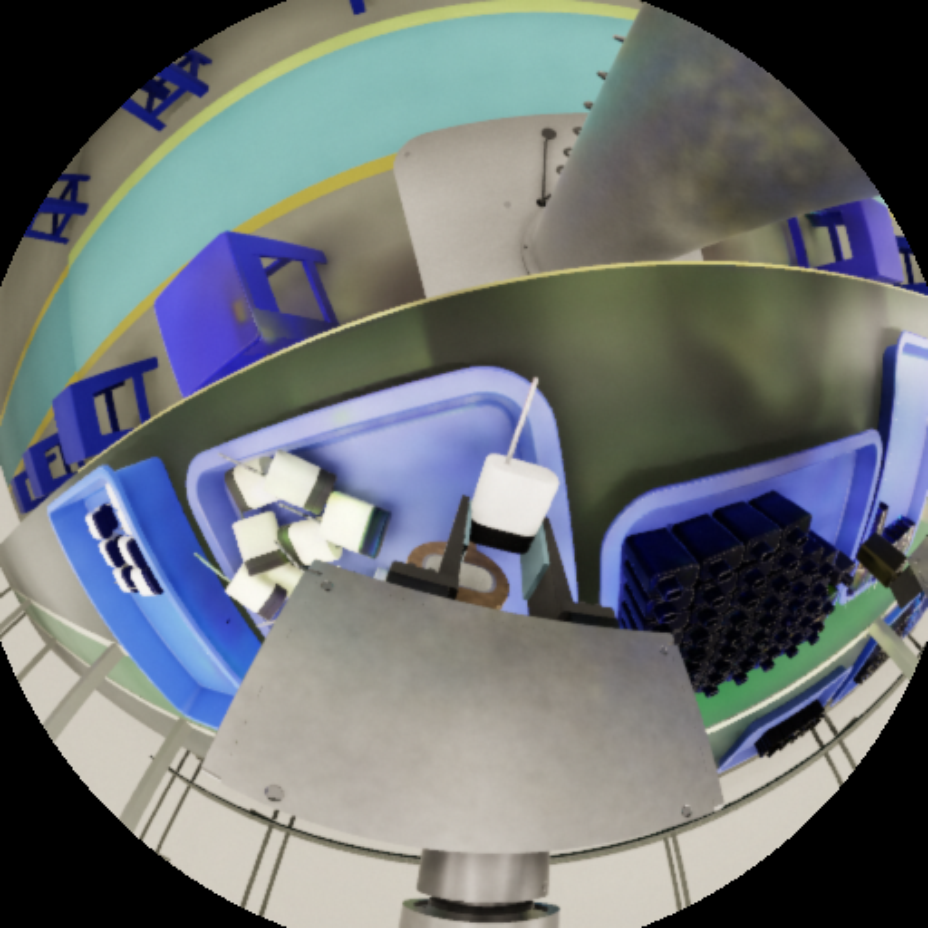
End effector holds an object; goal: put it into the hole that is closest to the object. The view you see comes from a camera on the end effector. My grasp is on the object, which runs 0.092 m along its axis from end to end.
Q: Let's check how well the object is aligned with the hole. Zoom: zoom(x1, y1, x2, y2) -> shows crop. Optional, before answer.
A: zoom(260, 350, 610, 700)
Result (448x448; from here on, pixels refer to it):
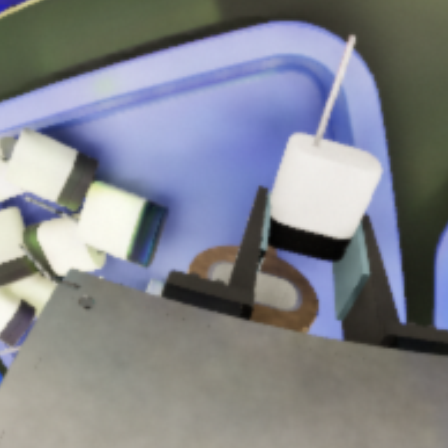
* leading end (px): (302, 241)
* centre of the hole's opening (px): (255, 285)
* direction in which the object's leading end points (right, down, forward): [-0.26, 0.87, 0.42]
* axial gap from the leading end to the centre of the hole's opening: 25.8 mm
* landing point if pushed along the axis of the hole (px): (283, 285)

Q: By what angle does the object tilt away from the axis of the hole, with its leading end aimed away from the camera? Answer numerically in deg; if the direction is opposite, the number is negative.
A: 6

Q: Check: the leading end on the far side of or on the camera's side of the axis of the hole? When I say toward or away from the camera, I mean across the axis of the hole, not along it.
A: far side

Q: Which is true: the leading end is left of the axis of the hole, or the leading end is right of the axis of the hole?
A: right

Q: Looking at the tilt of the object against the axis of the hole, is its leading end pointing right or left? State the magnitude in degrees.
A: 1 degree right
